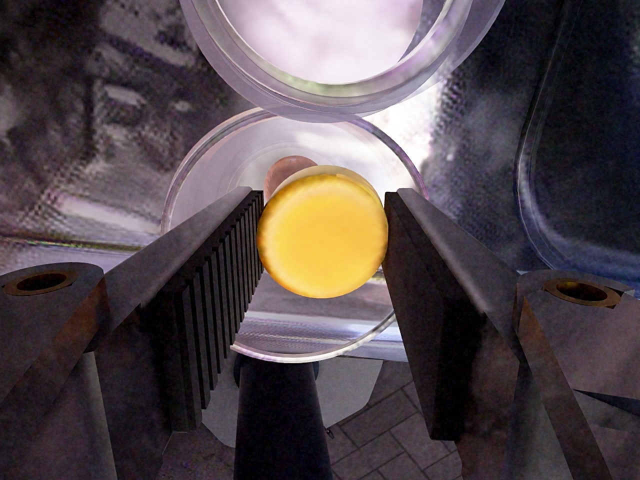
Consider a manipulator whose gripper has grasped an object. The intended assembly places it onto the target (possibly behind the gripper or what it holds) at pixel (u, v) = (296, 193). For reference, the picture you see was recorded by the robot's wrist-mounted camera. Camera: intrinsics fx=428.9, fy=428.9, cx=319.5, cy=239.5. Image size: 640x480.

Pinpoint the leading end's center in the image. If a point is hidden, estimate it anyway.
(323, 223)

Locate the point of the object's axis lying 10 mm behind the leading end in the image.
(323, 236)

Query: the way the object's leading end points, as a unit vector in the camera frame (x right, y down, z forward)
[0.01, -0.34, 0.94]

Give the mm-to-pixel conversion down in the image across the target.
2.7

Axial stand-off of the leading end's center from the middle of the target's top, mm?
Hard to tell from nearly end-on: about 37 to 54 mm. A look from the side would settle it.

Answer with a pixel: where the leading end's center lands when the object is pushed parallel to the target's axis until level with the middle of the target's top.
(306, 185)

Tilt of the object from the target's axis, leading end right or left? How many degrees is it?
right, 8°

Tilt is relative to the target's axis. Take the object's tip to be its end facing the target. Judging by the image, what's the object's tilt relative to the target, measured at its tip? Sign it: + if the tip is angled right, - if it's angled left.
8°

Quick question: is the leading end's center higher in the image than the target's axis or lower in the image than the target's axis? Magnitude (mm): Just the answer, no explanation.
higher, 3 mm

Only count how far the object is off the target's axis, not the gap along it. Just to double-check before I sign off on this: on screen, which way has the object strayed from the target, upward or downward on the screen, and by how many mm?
Upward, 3 mm
